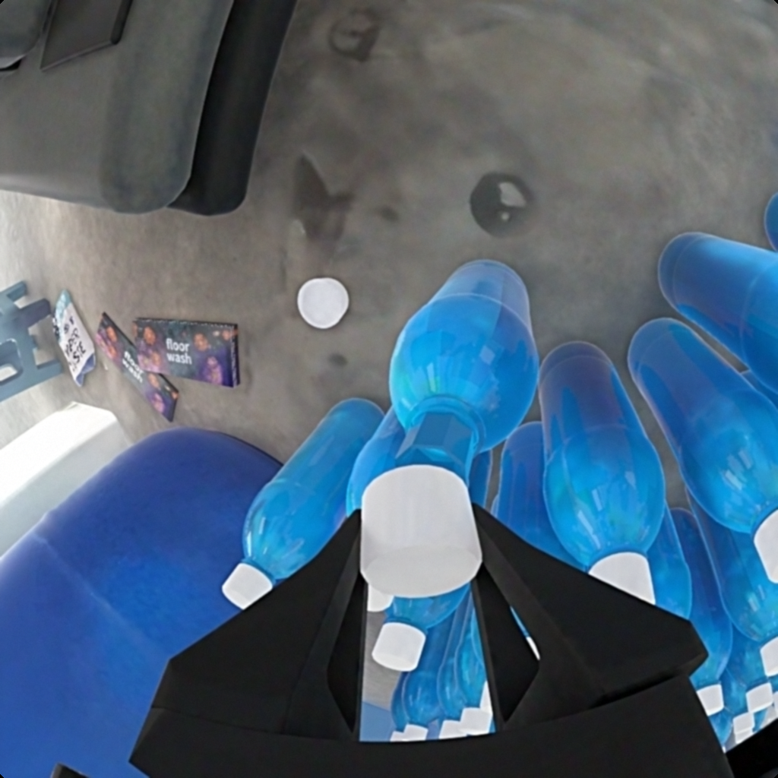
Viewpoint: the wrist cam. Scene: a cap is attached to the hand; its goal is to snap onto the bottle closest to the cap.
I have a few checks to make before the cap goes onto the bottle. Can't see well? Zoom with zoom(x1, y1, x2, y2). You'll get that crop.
zoom(290, 380, 520, 610)
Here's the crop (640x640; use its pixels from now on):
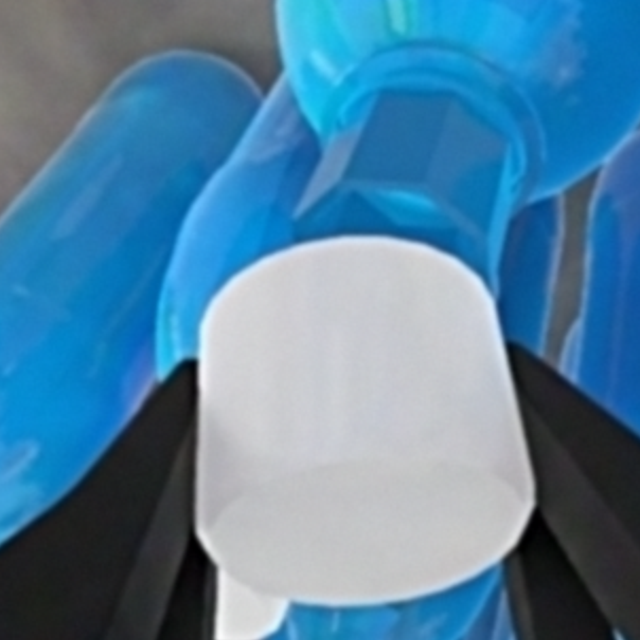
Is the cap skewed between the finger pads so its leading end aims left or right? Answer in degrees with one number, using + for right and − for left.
-1
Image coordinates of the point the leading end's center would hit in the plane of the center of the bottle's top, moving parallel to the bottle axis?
(387, 237)
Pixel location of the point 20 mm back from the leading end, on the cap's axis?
(364, 503)
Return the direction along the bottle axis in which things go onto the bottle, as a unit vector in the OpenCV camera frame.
[0.30, -0.45, 0.84]
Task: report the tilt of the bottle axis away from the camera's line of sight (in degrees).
42°
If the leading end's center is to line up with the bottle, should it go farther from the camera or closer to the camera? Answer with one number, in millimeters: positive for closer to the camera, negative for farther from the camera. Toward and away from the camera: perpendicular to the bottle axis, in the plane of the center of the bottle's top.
-3.5
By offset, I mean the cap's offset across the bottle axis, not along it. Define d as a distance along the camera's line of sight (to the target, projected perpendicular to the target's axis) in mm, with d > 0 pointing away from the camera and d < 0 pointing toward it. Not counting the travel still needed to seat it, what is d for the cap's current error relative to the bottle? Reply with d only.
-3.5
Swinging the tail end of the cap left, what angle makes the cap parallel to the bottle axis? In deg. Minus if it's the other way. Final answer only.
20
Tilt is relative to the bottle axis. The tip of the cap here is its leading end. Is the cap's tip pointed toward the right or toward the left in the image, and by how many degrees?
Toward the left, 20°
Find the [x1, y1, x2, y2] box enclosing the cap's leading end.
[201, 237, 495, 422]
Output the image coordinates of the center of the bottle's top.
(390, 262)
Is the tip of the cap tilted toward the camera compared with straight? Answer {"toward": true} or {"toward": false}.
{"toward": true}
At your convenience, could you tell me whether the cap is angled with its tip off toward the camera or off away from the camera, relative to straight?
Toward
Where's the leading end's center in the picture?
(348, 339)
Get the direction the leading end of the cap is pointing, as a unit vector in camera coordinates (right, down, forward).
[-0.03, -0.55, 0.83]
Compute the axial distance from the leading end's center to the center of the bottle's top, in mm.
17.7 mm
